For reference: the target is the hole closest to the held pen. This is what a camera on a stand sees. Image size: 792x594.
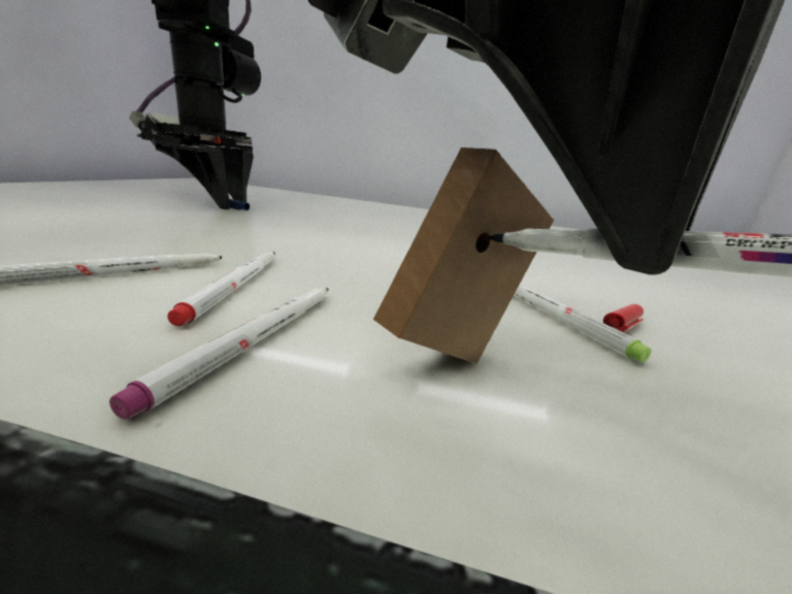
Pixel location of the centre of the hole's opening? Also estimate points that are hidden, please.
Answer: x=483, y=242
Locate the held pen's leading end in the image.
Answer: x=488, y=237
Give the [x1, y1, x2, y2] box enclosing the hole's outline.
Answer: [475, 232, 490, 252]
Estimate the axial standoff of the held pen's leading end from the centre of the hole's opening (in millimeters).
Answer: 1 mm
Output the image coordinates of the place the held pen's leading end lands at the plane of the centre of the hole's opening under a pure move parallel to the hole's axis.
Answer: x=486, y=236
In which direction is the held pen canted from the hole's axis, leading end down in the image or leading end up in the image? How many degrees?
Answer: Down, 11 degrees
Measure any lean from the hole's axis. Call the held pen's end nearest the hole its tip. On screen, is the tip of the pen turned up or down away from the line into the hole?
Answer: down
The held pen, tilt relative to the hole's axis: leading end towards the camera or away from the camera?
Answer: Towards
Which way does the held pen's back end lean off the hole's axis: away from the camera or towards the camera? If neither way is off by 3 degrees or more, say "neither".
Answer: Away
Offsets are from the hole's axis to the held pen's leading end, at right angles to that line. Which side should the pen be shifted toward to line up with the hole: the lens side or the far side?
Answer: the lens side
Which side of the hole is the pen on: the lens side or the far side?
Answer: the far side
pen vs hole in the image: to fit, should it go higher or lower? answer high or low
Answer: low
